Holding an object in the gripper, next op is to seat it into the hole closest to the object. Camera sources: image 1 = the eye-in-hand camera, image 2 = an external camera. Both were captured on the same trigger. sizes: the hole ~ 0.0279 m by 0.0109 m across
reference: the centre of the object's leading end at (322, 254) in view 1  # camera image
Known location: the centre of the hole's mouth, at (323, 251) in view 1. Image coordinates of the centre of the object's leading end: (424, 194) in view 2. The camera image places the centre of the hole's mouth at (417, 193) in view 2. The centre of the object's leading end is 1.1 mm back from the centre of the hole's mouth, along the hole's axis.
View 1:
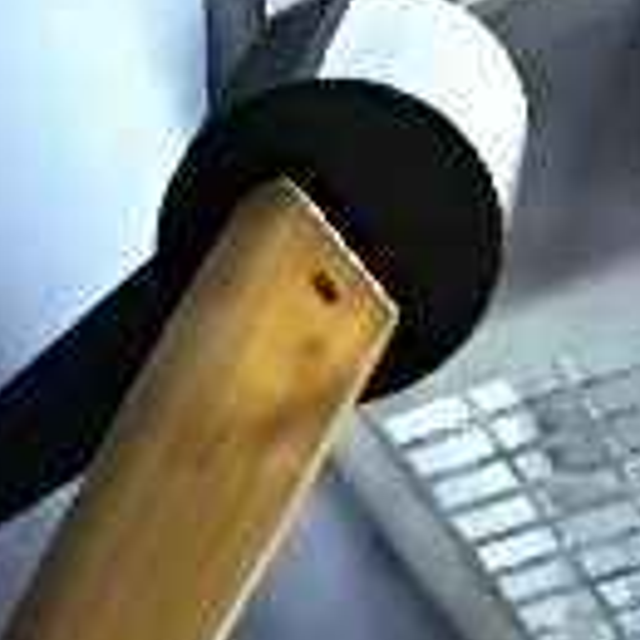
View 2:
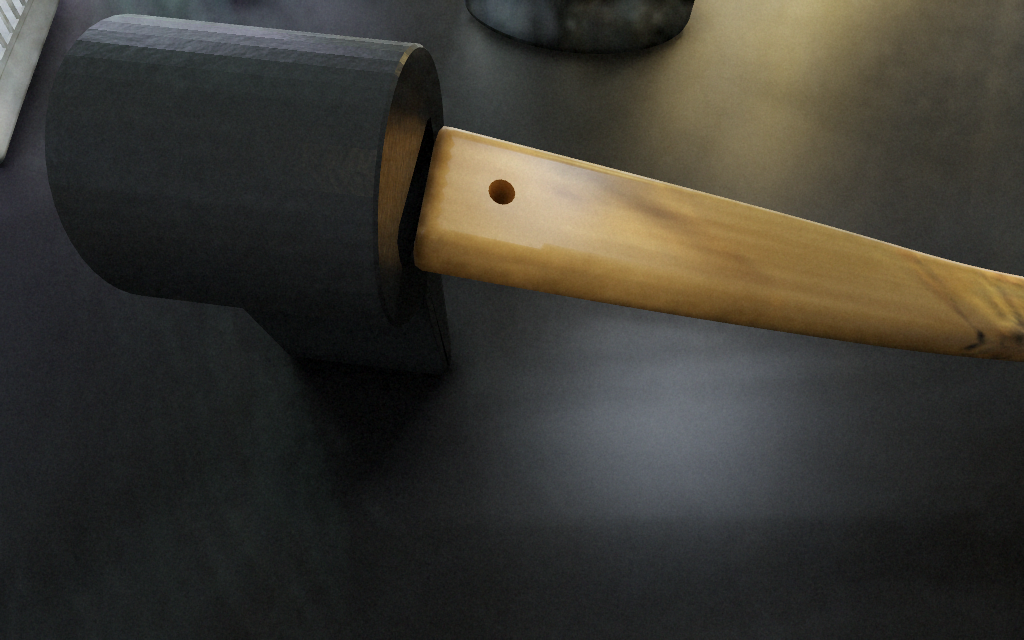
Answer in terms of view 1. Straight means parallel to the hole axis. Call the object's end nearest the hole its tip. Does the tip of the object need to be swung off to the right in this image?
No.
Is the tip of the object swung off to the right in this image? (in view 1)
Yes.
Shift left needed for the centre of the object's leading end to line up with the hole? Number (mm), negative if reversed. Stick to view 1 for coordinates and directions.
0.0
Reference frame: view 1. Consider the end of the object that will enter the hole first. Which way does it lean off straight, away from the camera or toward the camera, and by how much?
Toward the camera, 10°
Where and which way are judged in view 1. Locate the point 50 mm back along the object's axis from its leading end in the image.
(217, 456)
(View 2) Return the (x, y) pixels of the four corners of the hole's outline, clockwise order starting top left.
(430, 110), (436, 154), (405, 279), (394, 242)
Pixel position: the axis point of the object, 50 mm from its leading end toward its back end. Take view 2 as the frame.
(696, 247)
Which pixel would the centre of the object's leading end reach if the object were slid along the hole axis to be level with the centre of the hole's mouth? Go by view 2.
(417, 193)
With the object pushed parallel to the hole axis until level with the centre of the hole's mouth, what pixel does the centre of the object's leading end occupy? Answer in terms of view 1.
(323, 251)
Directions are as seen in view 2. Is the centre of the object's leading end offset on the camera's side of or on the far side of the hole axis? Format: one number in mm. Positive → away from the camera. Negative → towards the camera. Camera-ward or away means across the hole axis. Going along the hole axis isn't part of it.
0.0
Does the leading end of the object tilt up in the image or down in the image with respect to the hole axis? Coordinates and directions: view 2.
up
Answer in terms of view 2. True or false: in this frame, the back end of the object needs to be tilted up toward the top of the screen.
True
